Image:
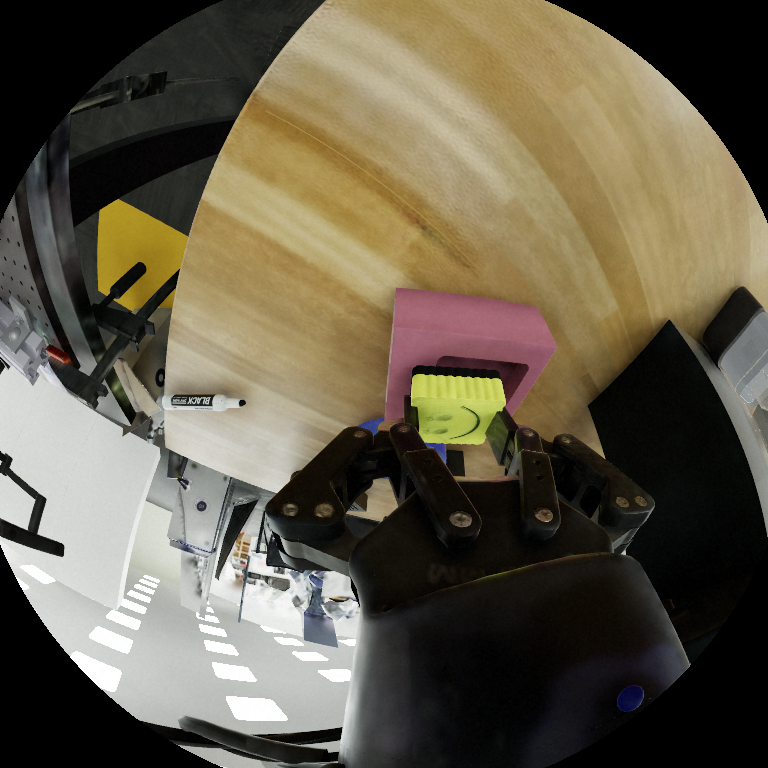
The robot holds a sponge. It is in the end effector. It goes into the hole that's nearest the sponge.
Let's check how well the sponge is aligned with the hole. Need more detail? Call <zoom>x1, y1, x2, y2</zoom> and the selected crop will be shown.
<zoom>300, 280, 530, 510</zoom>
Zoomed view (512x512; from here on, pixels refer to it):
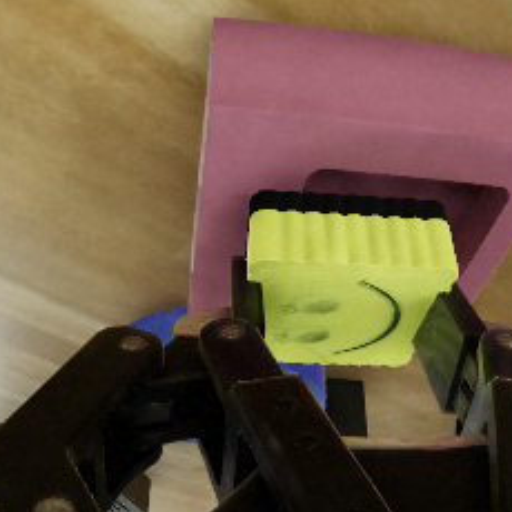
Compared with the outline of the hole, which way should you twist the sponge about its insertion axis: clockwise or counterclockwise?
Twist it clockwise.
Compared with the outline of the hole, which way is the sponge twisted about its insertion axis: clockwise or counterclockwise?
It's twisted counterclockwise.
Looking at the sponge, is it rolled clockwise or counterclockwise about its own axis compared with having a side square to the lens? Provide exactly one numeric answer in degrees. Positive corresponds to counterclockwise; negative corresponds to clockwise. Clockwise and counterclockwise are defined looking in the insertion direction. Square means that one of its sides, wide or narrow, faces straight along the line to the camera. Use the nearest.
-12
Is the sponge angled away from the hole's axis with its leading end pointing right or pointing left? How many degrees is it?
right, 1 degree
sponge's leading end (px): (335,254)
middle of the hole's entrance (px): (386,246)
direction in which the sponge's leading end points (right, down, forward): [0.08, -0.78, 0.62]
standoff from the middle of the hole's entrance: 1 mm
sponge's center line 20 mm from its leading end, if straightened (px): (342,316)
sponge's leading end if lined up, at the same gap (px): (387,251)
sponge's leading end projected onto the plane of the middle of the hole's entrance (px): (335,250)
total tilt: 1 degree
